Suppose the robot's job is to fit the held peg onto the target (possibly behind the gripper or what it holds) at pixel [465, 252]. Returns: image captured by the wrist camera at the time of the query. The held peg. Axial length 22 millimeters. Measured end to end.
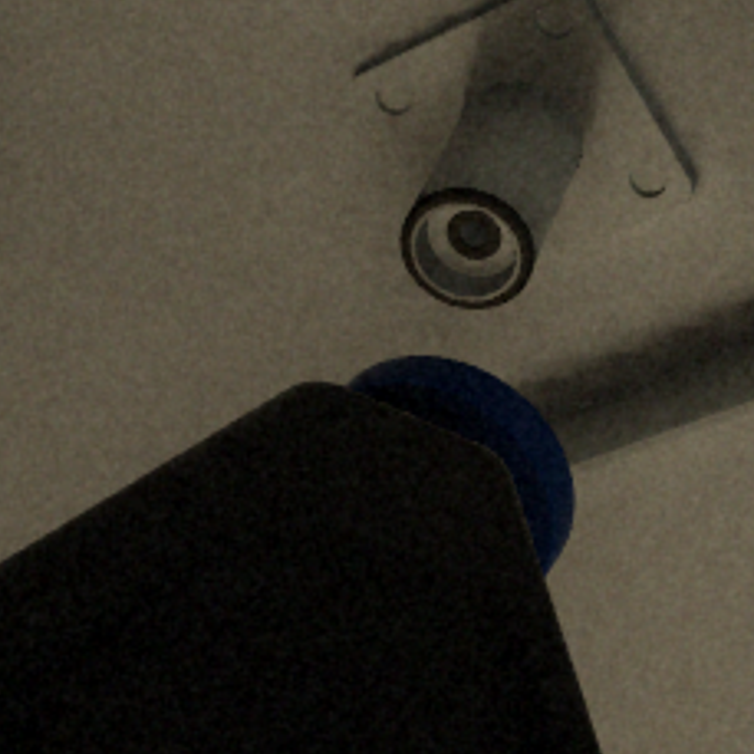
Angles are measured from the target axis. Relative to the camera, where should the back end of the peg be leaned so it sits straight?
Away from the camera
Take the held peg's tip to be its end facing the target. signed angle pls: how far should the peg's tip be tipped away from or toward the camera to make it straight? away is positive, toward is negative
-3°
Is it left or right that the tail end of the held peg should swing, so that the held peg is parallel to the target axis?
right
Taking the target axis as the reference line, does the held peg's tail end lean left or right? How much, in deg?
left, 10°
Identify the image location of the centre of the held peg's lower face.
(447, 476)
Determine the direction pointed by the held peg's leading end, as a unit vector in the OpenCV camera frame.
[0.43, -0.45, 0.78]
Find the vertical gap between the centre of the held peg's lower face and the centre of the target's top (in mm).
21.9 mm
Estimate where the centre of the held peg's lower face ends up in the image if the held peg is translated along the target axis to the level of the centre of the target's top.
(534, 272)
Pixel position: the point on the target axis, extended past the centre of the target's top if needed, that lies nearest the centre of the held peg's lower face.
(369, 453)
